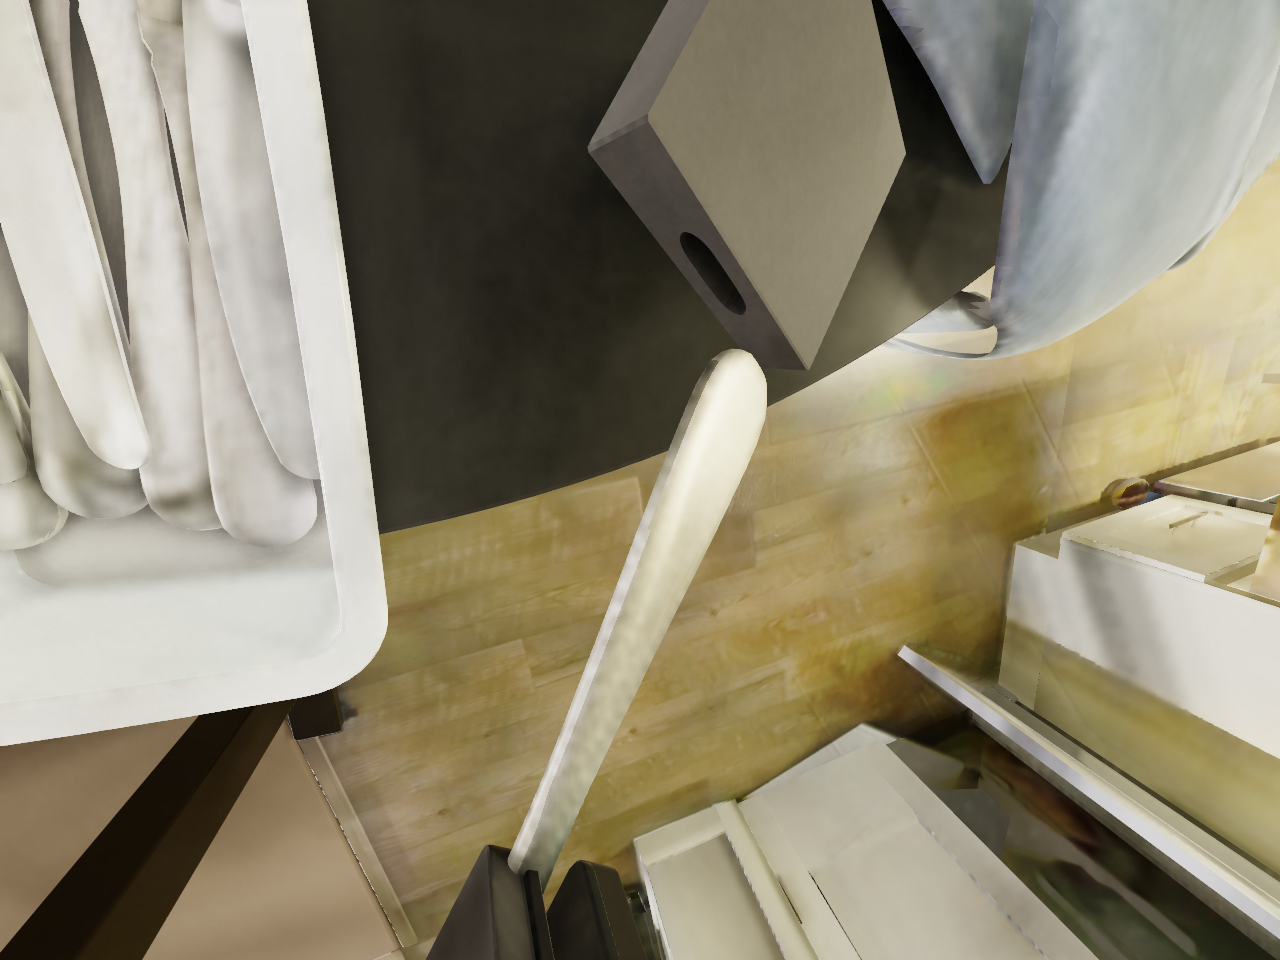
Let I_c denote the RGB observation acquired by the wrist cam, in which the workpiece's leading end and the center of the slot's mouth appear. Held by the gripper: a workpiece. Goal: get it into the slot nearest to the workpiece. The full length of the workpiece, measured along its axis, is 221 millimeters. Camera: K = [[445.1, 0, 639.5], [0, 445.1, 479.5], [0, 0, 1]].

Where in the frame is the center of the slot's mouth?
[715, 277]
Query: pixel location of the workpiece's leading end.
[753, 360]
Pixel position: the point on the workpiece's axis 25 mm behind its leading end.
[701, 477]
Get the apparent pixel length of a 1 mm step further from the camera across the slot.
3.2
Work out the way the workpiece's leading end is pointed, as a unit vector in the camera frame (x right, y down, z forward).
[0.42, -0.88, 0.22]
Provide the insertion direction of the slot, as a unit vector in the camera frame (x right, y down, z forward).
[0.43, -0.89, 0.12]
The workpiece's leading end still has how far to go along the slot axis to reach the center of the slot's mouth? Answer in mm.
11 mm
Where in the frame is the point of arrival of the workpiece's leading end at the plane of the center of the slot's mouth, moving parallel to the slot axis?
[775, 312]
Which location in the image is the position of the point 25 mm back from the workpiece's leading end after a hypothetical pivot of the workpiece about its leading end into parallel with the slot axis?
[697, 479]
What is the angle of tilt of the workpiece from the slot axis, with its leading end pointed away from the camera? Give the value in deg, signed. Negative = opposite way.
6
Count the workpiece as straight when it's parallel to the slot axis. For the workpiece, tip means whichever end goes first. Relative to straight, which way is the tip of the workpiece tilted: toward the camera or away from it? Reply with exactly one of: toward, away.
away
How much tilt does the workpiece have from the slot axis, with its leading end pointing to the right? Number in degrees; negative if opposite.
0
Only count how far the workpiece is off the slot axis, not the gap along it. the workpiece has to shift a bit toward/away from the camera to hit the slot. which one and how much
toward, 2 mm
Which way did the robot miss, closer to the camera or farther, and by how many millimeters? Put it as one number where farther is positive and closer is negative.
+2 mm
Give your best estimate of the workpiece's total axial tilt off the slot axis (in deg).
6
